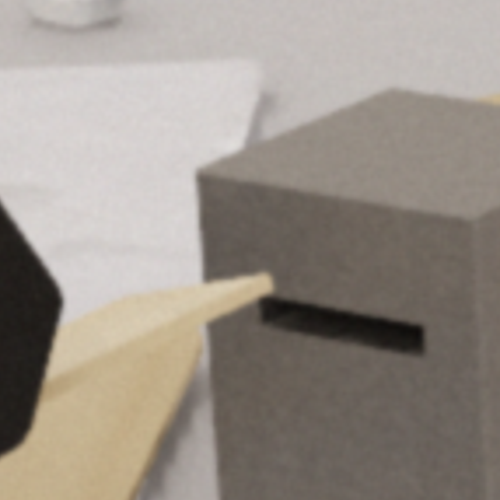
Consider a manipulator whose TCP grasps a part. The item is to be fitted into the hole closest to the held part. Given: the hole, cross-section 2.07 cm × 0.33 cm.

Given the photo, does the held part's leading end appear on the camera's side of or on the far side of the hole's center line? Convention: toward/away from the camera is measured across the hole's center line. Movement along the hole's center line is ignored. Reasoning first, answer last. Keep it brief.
Leading end at (198, 293), hole at (341, 325)
Gap along the axis ≈ 23.3 mm
Pushed straight in, it lands at (347, 226)
Its miss has a component of 47.4 px towards the camera
Scale that way ≈ 7.48 px/mm
Offset = 47.4 / 7.48 = 6.3 mm
Final answer: Camera's side
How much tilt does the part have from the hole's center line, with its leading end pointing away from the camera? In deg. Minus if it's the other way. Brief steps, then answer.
Leading end at (198, 293)
20 mm back along its center line: (59, 359)
If it were straight, that would be at (59, 355)
The difference has a component of 1.8 px away from the camera
At about 7.63 px/mm, that's 1.8 / 7.63 = 0.2 mm
Its back end leans asin(0.2 / 20) = 1° that way, so its leading end points towards the camera
Final answer: -1
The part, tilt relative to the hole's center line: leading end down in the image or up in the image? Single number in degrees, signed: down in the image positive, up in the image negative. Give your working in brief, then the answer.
Leading end at (198, 293)
20 mm back along its center line: (59, 359)
If it were straight, that would be at (59, 355)
The difference has a component of 4.4 px down in the image
At about 10.96 px/mm, that's 4.4 / 10.96 = 0.4 mm
Its back end leans asin(0.4 / 20) = 1° that way, so its leading end points up in the image
Final answer: -1
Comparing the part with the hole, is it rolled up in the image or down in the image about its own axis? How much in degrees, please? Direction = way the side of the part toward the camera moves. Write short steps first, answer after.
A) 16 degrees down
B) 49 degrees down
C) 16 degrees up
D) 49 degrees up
Across its leading end, its midline runs from (195, 285) to (200, 301)
Matched to the hole, that would run from (197, 285) to (198, 300)
So it's rolled about 16° up in the image
Final answer: C
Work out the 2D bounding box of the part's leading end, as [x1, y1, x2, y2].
[124, 273, 273, 311]
